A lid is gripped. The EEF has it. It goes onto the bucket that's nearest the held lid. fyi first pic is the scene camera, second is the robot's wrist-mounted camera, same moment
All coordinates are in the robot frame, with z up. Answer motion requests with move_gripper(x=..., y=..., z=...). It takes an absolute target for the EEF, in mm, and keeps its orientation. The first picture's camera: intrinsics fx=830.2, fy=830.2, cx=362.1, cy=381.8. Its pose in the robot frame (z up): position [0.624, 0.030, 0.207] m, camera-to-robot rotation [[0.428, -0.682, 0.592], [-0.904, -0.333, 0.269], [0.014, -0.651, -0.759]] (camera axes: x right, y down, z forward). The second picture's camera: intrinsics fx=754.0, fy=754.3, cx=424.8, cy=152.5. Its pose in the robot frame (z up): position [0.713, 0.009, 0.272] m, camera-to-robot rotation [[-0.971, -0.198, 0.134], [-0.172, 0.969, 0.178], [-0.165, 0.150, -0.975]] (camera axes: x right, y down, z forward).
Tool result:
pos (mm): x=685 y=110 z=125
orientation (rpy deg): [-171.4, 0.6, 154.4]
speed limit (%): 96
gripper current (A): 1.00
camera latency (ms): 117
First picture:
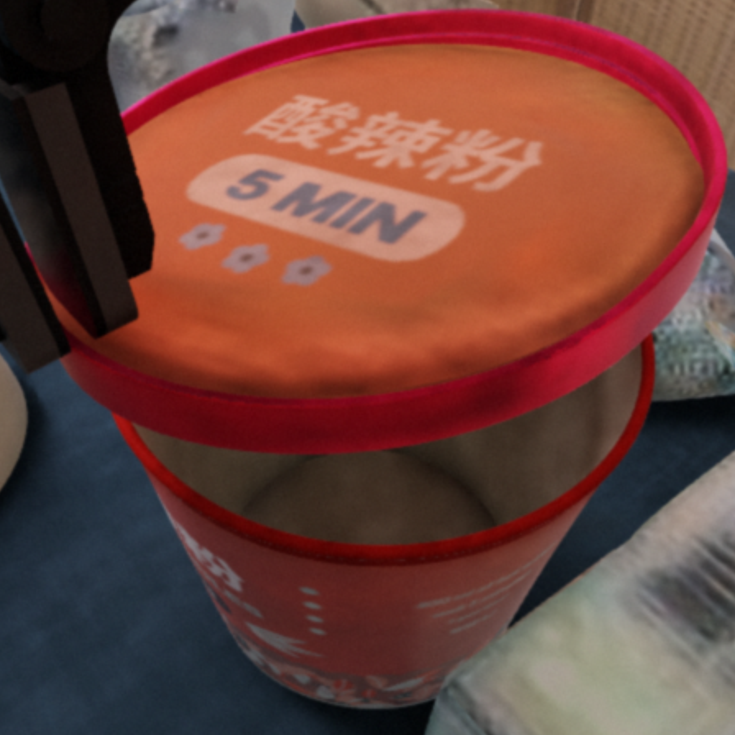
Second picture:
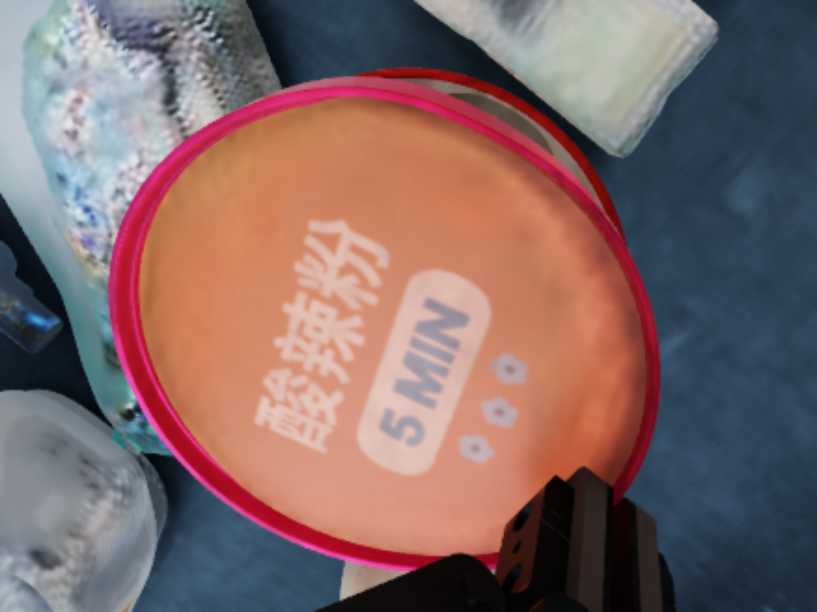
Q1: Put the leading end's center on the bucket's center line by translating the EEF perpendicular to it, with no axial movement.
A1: move_gripper(x=683, y=106, z=125)
